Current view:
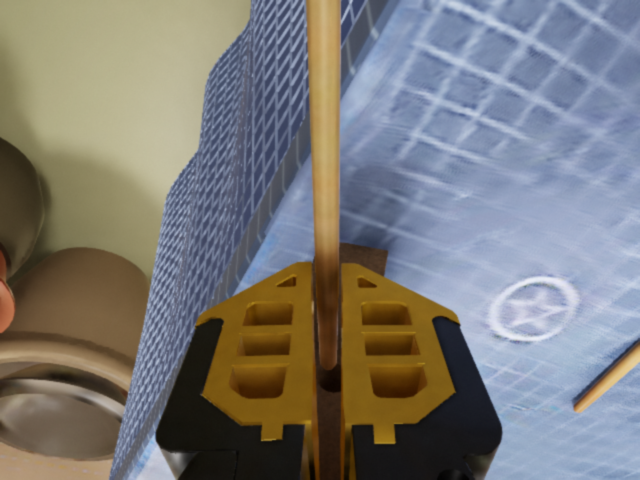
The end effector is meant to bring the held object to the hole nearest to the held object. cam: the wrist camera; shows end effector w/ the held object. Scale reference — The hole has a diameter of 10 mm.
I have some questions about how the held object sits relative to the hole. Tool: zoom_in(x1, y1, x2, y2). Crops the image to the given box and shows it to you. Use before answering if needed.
zoom_in(250, 270, 390, 410)
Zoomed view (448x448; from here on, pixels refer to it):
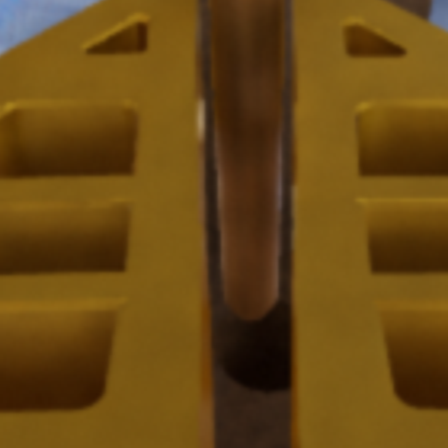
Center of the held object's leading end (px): (250, 309)
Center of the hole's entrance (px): (266, 344)
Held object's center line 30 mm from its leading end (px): (247, 69)
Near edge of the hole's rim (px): (261, 392)
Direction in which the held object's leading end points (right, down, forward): [0.02, 0.79, 0.61]
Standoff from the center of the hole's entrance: 6.8 mm
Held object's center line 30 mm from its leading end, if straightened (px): (273, 114)
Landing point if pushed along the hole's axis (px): (246, 346)

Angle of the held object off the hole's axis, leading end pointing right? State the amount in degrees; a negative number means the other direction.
5

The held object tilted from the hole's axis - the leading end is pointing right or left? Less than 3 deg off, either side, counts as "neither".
Right

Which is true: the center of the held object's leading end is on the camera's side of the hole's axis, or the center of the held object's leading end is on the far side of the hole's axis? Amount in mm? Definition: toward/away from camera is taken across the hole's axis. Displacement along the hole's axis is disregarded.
Camera's side, 0.5 mm

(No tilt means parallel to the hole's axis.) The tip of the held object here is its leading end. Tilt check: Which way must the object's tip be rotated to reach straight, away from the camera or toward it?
The tip must be rotated 9° away from the camera.
